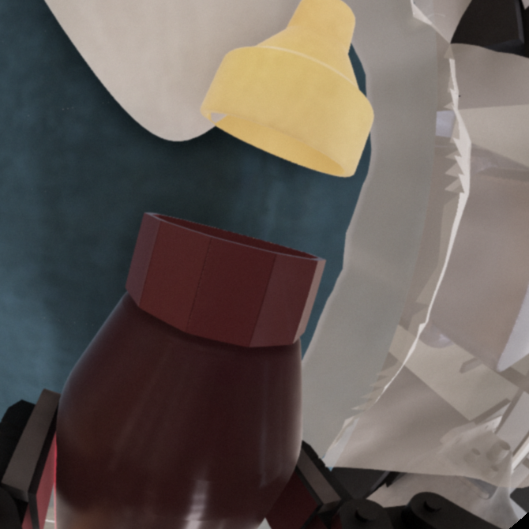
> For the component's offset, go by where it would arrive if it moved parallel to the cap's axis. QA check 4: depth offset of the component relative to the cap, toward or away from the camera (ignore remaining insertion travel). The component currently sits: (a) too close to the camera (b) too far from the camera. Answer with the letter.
a

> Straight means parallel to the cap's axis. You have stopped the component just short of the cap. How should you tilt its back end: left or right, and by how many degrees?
Left, 8.7°

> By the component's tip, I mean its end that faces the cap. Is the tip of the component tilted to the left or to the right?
The tip is tilted to the left.

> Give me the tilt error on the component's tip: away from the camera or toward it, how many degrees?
Away from the camera, 6.8°

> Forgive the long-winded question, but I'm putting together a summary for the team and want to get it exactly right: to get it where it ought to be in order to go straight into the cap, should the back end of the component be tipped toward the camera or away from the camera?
Away
